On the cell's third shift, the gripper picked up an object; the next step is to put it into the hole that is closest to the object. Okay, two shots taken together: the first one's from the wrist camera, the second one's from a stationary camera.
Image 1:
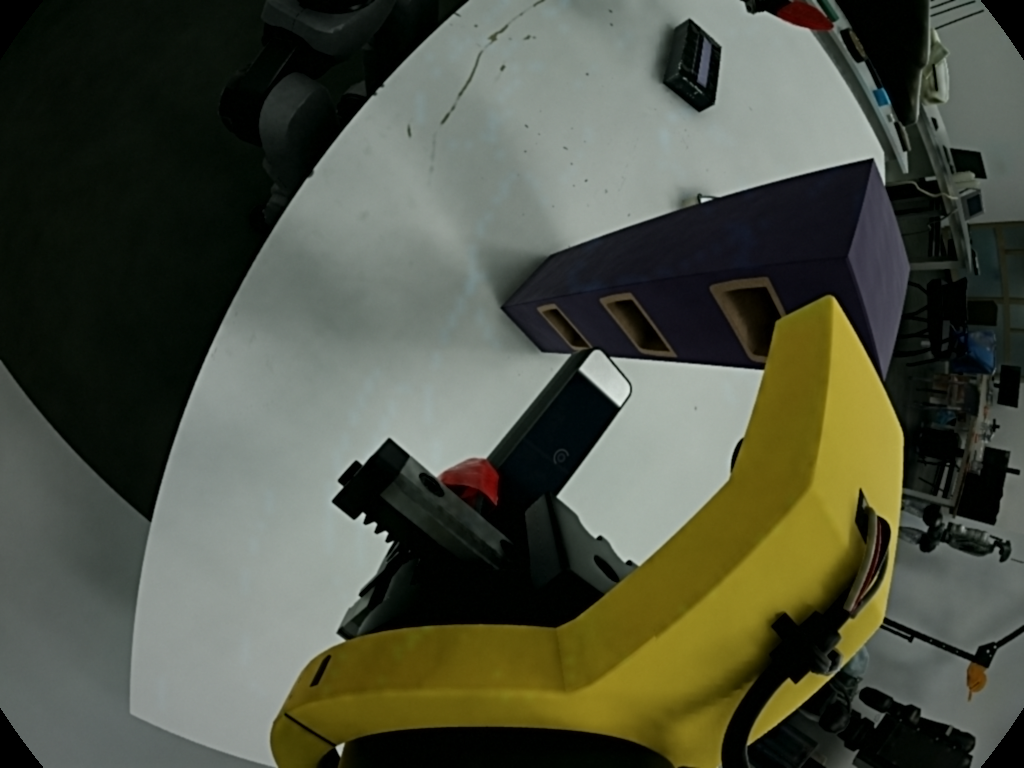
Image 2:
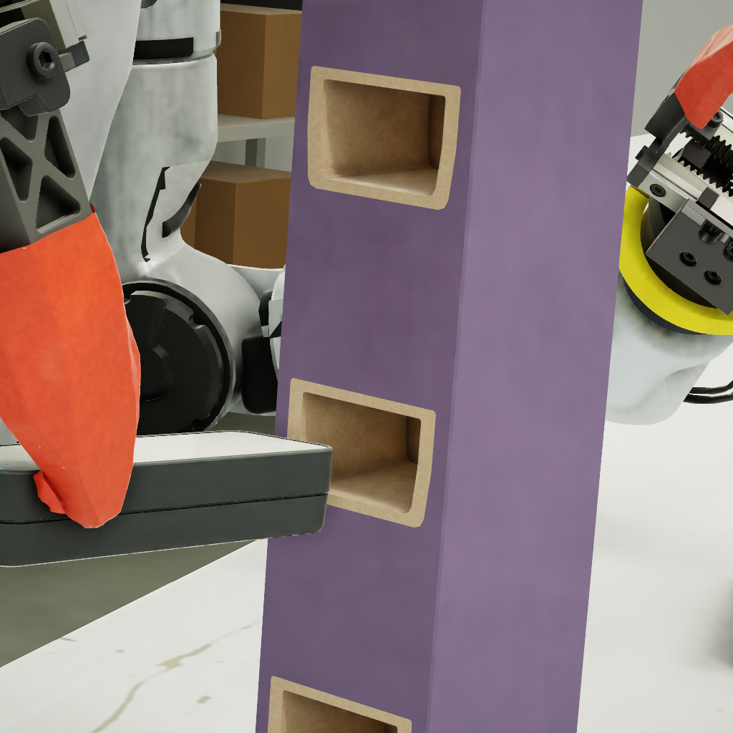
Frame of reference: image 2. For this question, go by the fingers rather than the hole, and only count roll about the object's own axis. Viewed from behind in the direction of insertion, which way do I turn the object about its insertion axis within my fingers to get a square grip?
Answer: Anticlockwise
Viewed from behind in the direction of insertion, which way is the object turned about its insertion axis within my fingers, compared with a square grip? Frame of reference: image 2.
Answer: Clockwise
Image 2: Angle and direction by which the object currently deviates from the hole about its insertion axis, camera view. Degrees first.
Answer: 4° counterclockwise
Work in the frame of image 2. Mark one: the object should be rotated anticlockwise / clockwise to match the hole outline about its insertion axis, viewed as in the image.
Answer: clockwise
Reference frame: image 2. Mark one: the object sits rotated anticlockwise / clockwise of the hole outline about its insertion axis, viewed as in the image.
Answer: anticlockwise
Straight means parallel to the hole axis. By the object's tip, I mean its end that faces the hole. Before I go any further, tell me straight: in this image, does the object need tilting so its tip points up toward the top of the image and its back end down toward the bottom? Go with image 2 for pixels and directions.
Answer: Yes
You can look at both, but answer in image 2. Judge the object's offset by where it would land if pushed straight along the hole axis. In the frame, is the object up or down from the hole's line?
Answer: It's down from the line in the frame.
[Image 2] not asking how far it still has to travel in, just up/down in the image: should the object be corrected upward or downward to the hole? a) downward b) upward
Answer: b
